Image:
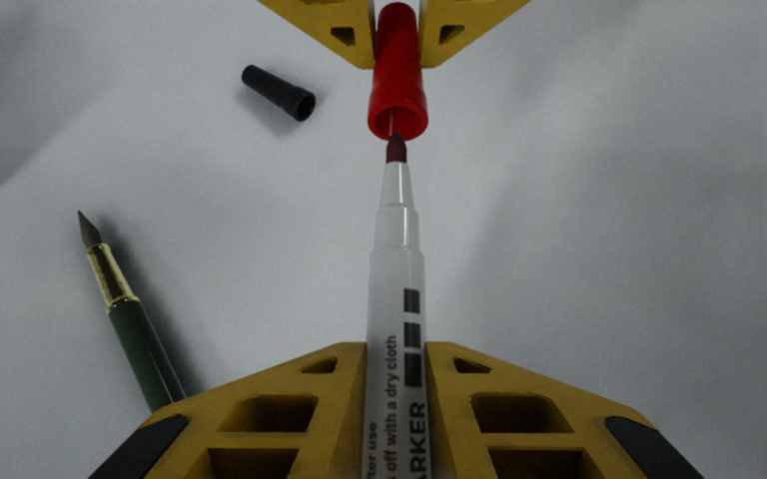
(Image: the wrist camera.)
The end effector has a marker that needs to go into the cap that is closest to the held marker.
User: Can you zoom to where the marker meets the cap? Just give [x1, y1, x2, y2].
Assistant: [300, 70, 480, 250]
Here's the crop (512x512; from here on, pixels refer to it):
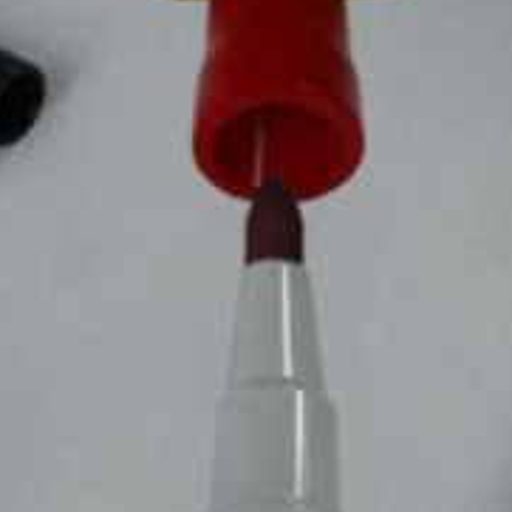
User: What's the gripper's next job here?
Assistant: Tilt the marker's rear end 5.9 degrees toward the camera, pivoting on its leading end. Then slide it straight in.
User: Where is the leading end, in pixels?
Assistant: (274, 180)
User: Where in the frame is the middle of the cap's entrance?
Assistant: (278, 151)
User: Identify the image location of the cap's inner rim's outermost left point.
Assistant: (212, 152)
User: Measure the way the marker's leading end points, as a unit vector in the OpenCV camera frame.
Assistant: [0.01, -0.93, 0.37]
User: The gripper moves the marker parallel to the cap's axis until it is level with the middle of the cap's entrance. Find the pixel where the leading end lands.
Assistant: (274, 147)
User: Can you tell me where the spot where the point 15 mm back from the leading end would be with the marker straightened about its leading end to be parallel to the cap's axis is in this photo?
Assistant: (273, 341)
